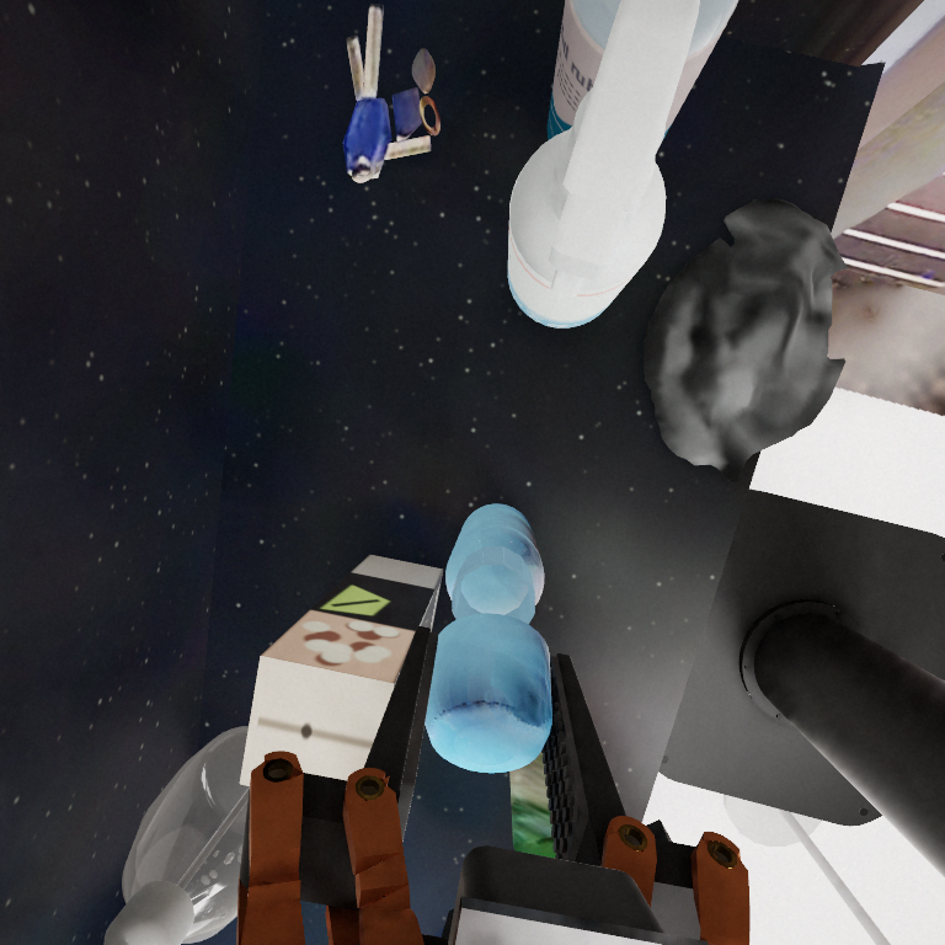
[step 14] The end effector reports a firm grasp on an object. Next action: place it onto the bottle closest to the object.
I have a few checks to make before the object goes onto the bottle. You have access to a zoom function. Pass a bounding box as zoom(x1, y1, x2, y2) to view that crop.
zoom(340, 410, 660, 730)
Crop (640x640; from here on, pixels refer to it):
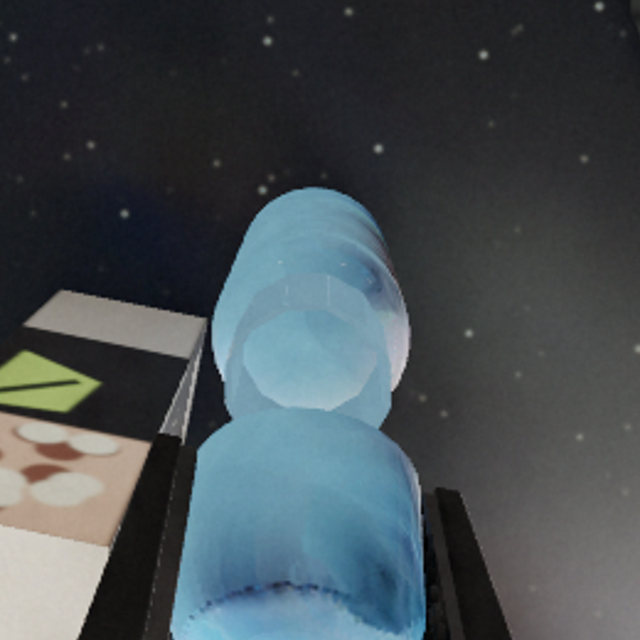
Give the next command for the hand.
Swing the object's rear end 26° nearer to the camera, pivoting on its leading end. Shift the object 8.7 mm nearer to the camera. Then guide it straight on.
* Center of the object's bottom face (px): x=303, y=493
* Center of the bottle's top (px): x=307, y=386
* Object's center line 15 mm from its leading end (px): x=298, y=568
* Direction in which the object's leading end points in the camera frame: [0.08, -0.50, 0.86]
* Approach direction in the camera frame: [0.05, -0.07, 1.00]
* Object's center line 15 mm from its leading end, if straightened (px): x=301, y=532
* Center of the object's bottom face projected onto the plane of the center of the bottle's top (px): x=306, y=430
